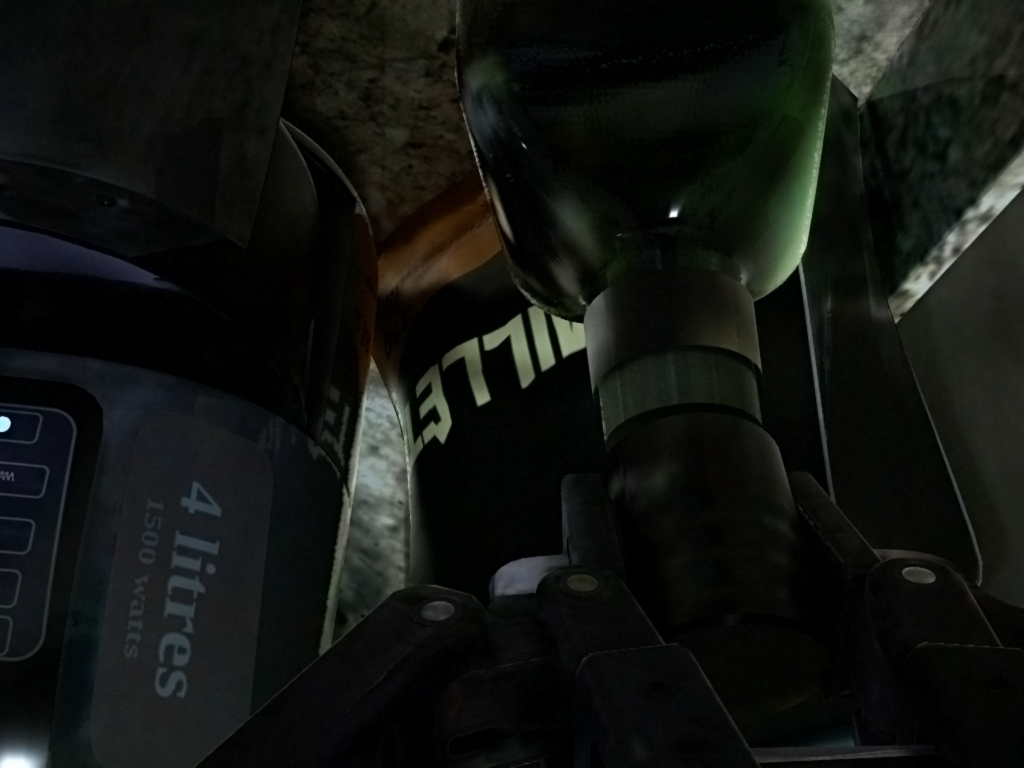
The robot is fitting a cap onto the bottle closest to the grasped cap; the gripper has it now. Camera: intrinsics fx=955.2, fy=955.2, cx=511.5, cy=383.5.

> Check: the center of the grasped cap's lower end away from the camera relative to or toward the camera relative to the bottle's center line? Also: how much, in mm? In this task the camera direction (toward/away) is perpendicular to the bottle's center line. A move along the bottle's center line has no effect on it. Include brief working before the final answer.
Leading end at [689, 474], bottle at [683, 441]
Gap along the axis ≈ 7.2 mm
Pushed straight on, it lands at [684, 436]
Its miss has a component of 4.9 px toward the camera
Scale that way ≈ 2.6 px/mm
Offset = 4.9 / 2.6 = 1.9 mm
Answer: 1.9 mm toward

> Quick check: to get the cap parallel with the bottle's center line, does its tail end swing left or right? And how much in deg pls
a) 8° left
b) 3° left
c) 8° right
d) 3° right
b

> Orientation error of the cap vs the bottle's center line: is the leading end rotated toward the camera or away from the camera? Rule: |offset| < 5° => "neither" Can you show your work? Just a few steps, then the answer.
If it were straight, the cap would be seen about 65° from end-on
It's seen about 51° from end-on
Its tail end leans 65 - 51 = 14° toward the camera, so its leading end points away from the camera
Answer: Away

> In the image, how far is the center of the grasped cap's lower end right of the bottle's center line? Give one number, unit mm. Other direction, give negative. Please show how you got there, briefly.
Leading end at [689, 474], bottle at [683, 441]
Gap along the axis ≈ 7.2 mm
Pushed straight on, it lands at [684, 436]
Its miss has a component of 1.5 px right
Scale that way ≈ 5.81 px/mm
Offset = 1.5 / 5.81 = 0.3 mm
Answer: +0.3

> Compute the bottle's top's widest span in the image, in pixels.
158

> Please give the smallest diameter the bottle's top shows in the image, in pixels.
70

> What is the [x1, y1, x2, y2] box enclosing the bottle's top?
[605, 402, 762, 475]

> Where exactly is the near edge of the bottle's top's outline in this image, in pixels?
[678, 403]

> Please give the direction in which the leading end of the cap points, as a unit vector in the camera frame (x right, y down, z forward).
[-0.01, -0.71, 0.71]

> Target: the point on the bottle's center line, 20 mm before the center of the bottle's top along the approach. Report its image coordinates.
[697, 549]

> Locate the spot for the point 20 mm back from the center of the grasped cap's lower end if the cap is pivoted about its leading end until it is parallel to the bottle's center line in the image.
[703, 588]

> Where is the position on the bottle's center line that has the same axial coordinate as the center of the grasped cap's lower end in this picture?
[688, 479]

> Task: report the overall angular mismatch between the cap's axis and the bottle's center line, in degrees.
14
